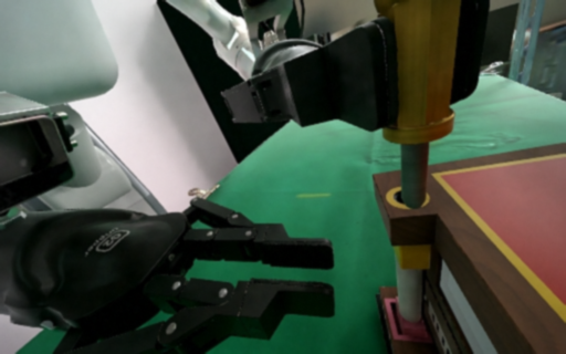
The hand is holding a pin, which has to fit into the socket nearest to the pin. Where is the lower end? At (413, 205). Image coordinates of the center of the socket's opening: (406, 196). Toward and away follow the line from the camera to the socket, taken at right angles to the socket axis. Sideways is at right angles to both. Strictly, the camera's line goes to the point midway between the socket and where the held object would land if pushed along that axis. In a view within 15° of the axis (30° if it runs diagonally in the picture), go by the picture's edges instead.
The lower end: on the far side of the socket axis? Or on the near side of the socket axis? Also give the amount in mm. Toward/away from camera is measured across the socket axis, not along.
10 mm to the near side
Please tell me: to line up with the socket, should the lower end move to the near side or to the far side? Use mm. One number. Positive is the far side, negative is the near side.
10
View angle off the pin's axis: 48°
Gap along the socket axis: 5 mm
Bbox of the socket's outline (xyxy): [394, 190, 418, 203]
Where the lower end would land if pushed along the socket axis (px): (413, 216)
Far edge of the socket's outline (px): (406, 190)
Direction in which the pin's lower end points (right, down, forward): [0.32, 0.82, 0.47]
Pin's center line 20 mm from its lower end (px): (414, 146)
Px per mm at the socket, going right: 3.3
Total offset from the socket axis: 10 mm
